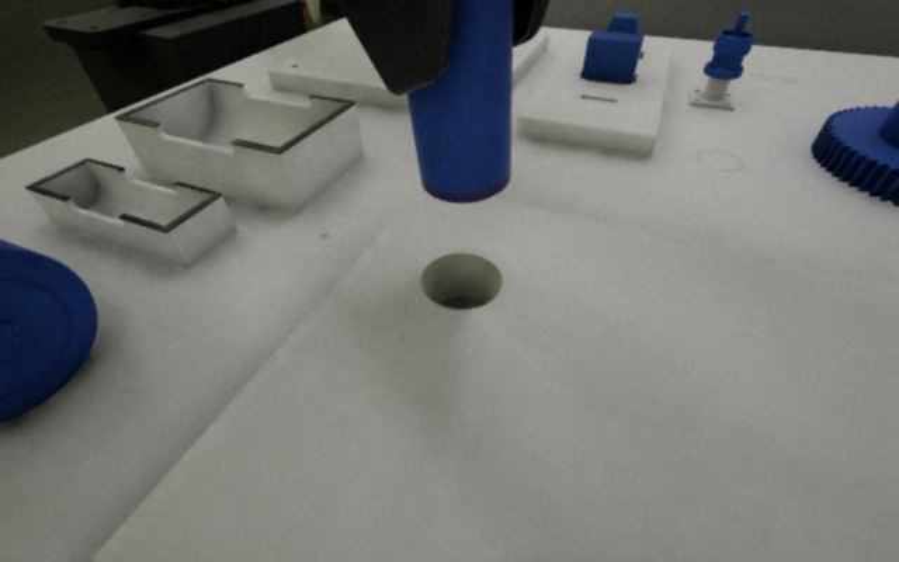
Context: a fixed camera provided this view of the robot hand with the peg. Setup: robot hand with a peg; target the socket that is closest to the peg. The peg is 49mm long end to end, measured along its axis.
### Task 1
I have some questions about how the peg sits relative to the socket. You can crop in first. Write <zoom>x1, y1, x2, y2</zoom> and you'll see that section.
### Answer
<zoom>190, 0, 640, 450</zoom>
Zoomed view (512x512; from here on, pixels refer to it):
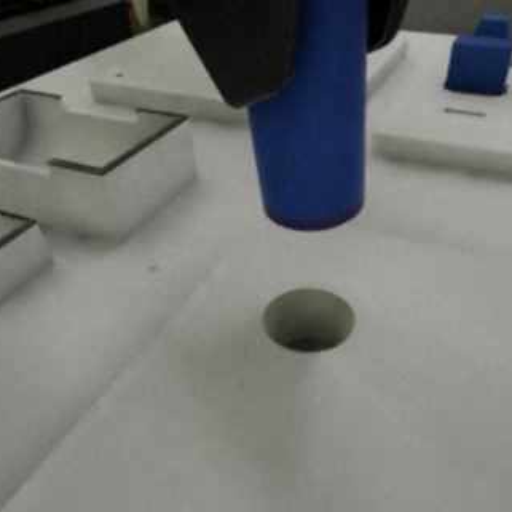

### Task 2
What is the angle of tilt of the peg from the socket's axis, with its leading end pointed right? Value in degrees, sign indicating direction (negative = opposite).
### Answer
4.1

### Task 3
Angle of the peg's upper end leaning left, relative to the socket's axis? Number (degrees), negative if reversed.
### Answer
4.1

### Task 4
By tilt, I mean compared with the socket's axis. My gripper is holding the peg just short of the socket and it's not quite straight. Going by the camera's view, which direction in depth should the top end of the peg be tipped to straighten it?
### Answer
Away from the camera

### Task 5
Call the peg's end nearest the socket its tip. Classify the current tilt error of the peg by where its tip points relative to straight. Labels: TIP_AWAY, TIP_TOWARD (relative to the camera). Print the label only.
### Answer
TIP_AWAY

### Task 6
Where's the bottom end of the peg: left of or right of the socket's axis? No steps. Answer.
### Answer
right

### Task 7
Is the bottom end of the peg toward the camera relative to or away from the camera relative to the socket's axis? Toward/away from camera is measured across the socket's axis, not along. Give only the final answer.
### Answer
away
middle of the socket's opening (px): [308, 317]
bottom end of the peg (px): [313, 202]
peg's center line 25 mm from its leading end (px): [301, 26]
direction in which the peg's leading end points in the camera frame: [0.09, 0.68, 0.72]
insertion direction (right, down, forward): [0.02, 0.73, 0.68]
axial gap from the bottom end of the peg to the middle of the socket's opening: 21 mm
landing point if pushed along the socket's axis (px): [312, 304]
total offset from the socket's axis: 4 mm
